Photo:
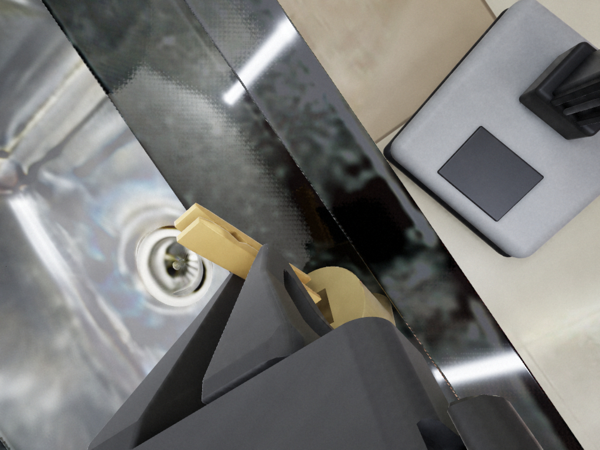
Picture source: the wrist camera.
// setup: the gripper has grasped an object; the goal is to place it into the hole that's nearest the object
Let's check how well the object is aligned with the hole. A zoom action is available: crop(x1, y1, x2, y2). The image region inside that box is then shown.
crop(240, 230, 370, 360)
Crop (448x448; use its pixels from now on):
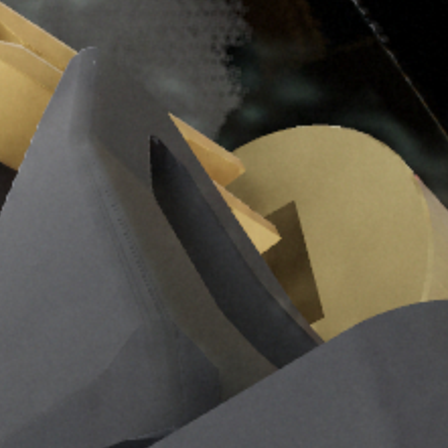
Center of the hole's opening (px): [261, 281]
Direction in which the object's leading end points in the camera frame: [0.52, 0.46, 0.72]
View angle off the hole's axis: 44°
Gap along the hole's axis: 6 mm
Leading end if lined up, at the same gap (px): [238, 262]
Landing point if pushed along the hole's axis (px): [254, 237]
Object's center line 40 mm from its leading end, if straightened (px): [56, 62]

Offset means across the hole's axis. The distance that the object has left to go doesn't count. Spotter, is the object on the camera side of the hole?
No

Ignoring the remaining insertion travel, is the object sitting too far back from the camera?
Yes.

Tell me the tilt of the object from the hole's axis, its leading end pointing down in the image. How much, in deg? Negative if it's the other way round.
-6

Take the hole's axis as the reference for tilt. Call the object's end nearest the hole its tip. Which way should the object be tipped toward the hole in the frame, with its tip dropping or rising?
dropping

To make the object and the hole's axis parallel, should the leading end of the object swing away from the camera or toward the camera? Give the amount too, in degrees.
Toward, 12°

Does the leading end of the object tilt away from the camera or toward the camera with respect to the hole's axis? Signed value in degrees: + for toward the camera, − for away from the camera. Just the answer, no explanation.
-12

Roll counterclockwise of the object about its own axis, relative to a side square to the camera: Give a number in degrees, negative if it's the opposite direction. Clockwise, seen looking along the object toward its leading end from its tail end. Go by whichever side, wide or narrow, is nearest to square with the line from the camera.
-28

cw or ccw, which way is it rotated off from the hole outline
ccw

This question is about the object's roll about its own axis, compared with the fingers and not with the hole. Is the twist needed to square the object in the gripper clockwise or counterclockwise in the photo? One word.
clockwise
